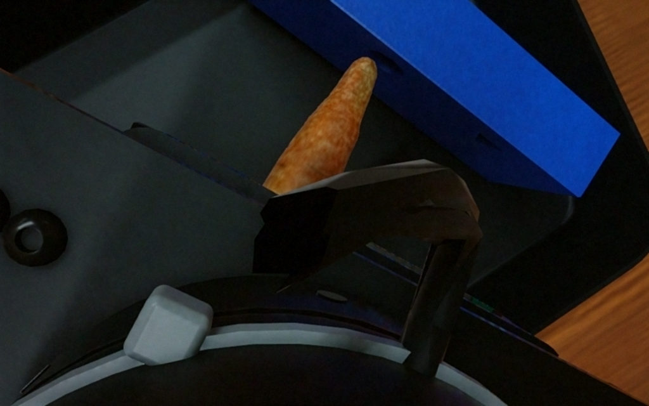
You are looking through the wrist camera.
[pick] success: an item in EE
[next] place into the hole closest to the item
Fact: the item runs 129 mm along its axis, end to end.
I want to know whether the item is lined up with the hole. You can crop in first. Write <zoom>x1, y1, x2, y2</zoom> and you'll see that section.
<zoom>230, 0, 450, 220</zoom>
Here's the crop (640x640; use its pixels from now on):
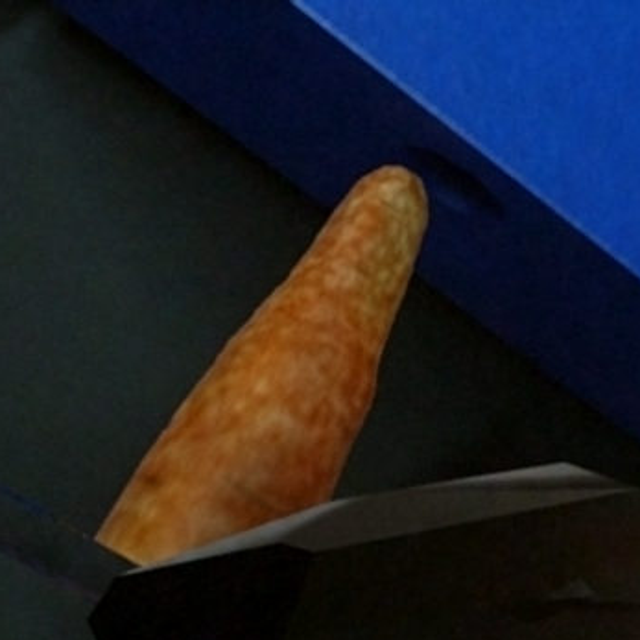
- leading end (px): (409, 169)
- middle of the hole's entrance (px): (450, 184)
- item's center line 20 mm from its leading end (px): (321, 338)
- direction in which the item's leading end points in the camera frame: [0.46, -0.89, 0.09]
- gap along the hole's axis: 3.2 mm
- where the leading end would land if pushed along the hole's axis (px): (425, 143)

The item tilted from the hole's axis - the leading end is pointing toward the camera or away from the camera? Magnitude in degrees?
away, 4°

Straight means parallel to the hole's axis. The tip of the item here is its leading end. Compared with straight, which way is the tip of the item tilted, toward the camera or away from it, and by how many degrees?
Away from the camera, 4°

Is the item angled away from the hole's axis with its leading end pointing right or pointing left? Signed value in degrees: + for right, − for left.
-5

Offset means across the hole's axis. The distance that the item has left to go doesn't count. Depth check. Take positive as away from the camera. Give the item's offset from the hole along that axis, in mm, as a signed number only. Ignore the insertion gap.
-6.7
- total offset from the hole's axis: 8.0 mm
